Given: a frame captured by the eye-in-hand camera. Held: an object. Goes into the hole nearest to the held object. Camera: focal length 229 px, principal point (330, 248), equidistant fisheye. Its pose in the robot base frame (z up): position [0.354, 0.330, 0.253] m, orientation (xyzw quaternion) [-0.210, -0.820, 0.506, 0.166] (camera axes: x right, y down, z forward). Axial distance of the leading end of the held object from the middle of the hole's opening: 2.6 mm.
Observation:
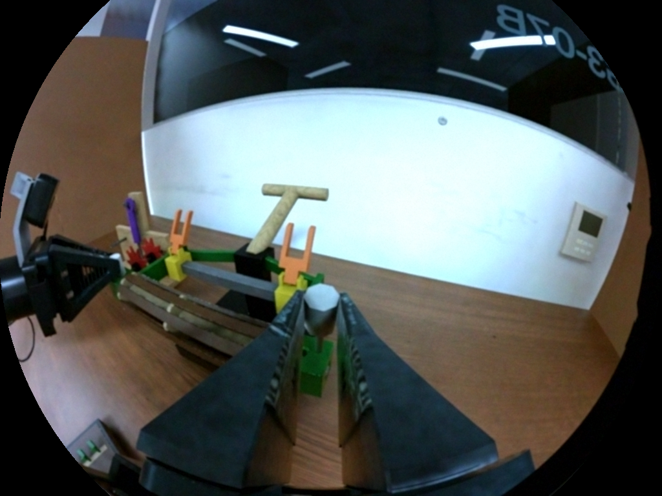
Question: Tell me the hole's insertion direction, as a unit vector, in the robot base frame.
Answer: [0.00, 0.00, -1.00]
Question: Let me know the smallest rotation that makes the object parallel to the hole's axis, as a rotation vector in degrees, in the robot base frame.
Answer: [11, -6, 0]
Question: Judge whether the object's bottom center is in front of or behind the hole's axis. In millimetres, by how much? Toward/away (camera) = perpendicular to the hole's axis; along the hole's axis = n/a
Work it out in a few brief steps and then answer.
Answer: Bottom at (318, 352), hole at (303, 351)
Gap along the axis ≈ 2.6 mm
Pushed straight in, it lands at (318, 355)
Its miss has a component of 3.4 px toward the viewer
Scale that way ≈ 1.26 px/mm
Offset = 3.4 / 1.26 = 2.7 mm
=> in front, 2.7 mm
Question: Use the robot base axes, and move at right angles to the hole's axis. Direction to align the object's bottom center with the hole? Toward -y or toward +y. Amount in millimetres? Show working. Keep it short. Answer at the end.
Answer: Move to the right ≈ -9.3 mm, along [-0.89, 0.46, 0.00]
Move away from the viewer ≈ 2.7 mm, along [-0.46, -0.89, 0.00]
y: -9.3 × 0.46 + 2.7 × -0.89 = -6.7 mm
=> -y, 6.7 mm
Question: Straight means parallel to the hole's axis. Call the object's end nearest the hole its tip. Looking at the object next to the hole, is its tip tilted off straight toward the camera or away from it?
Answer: Its tip is tilted off away from the camera.
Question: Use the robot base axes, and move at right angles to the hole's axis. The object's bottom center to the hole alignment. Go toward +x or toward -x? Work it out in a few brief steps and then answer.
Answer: Move to the right ≈ -9.3 mm, along [-0.89, 0.46, 0.00]
Move away from the viewer ≈ 2.7 mm, along [-0.46, -0.89, 0.00]
x: -9.3 × -0.89 + 2.7 × -0.46 = 7.0 mm
=> +x
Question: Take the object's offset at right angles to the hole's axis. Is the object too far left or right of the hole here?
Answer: right
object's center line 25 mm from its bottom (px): (319, 332)
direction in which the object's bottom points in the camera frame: [-0.06, 0.79, 0.62]
